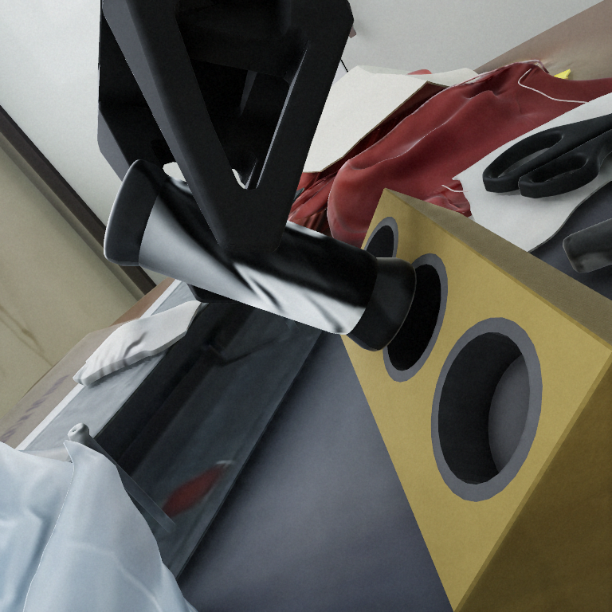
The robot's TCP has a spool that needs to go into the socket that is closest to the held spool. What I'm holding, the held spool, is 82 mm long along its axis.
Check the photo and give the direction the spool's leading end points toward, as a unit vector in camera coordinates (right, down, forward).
[0.92, 0.32, 0.24]

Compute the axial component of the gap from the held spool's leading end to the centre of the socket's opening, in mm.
3.7

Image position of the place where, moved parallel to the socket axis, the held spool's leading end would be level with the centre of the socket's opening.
(404, 310)

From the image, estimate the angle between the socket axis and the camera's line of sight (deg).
65

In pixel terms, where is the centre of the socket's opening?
(411, 317)

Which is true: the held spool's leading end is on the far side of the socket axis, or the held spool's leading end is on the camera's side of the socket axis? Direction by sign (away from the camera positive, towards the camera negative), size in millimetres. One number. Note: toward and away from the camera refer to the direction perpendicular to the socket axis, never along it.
6.3

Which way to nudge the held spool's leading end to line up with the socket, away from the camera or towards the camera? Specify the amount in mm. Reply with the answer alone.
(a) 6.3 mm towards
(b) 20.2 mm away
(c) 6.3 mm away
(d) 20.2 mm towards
a

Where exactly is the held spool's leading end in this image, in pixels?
(393, 307)

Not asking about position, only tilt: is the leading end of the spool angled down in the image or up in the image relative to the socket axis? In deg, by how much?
4° down

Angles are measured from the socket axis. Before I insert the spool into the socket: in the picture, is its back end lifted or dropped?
Lifted

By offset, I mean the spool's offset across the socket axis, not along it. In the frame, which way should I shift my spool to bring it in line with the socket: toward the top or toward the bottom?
bottom

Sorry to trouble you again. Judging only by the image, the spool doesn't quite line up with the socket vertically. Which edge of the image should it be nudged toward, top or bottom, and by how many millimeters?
Bottom, 1.3 mm

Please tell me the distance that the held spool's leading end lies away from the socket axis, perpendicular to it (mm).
6.5
